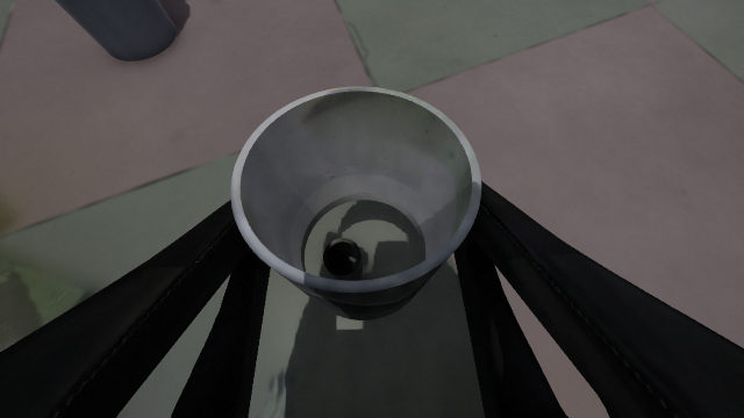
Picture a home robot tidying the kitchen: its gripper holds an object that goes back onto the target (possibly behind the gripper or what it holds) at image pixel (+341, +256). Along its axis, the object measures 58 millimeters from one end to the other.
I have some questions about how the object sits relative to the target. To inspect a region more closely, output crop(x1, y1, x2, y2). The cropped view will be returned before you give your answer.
crop(220, 160, 430, 370)
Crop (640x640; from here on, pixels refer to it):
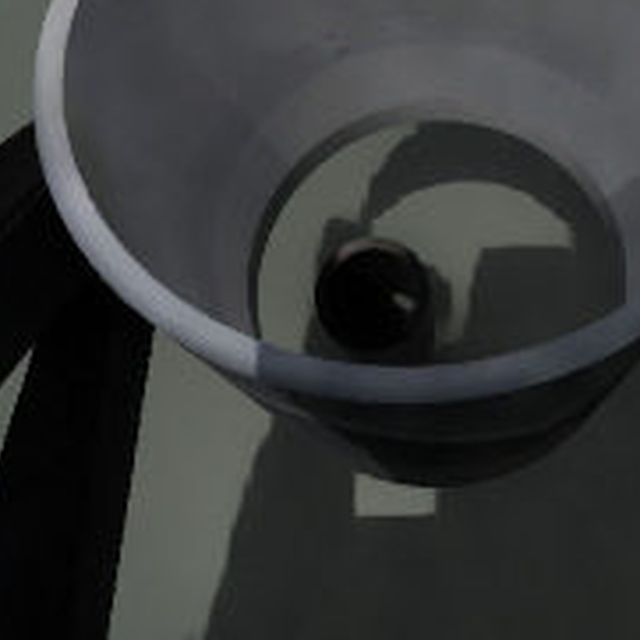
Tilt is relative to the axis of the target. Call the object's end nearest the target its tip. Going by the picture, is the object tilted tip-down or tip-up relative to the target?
tip-down
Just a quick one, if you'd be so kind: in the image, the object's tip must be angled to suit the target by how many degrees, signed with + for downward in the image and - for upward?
-6°
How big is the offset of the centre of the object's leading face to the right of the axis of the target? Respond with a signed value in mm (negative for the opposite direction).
+10.8
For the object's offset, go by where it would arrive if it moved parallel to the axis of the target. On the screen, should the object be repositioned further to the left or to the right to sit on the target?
It should be repositioned further to the left.
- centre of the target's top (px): [371, 291]
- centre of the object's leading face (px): [438, 276]
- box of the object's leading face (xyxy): [243, 110, 633, 487]
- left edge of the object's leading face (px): [244, 276]
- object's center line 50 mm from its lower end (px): [422, 78]
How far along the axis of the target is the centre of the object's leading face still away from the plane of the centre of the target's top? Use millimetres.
Can't tell exactly from nearly end-on: roughly 7 to 20 mm. A look from the side would settle it.
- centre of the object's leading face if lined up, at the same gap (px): [361, 271]
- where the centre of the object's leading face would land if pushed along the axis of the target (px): [440, 296]
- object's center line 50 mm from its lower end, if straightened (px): [425, 137]
